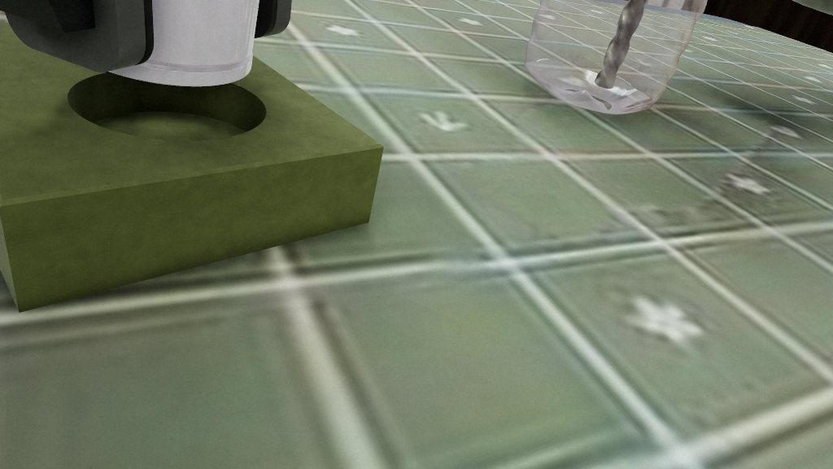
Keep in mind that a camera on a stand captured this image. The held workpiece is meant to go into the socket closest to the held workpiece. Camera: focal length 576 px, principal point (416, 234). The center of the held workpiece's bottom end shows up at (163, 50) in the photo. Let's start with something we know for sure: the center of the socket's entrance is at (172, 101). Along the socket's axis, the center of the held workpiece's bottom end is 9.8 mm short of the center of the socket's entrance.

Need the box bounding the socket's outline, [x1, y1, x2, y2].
[67, 69, 266, 140]
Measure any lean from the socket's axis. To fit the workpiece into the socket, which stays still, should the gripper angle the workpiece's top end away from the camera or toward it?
Angle the top end 2 degrees away from the camera.
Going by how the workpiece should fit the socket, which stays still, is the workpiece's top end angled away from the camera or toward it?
The top end is angled 2 degrees toward the camera.
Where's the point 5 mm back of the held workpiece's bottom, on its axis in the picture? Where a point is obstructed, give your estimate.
(164, 23)
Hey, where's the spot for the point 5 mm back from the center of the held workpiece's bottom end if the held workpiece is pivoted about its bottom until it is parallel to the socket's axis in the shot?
(162, 23)
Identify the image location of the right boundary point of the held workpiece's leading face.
(250, 64)
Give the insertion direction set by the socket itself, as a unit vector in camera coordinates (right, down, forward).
[-0.21, 0.83, 0.52]
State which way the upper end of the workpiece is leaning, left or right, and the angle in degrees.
Right, 3 degrees
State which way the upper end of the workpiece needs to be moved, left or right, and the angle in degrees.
Left, 3 degrees
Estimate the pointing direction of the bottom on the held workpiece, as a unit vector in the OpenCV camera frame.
[-0.27, 0.81, 0.52]
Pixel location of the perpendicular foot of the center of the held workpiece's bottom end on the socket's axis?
(172, 51)
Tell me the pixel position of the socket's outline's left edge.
(67, 93)
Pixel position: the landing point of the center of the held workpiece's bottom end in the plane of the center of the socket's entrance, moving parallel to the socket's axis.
(164, 101)
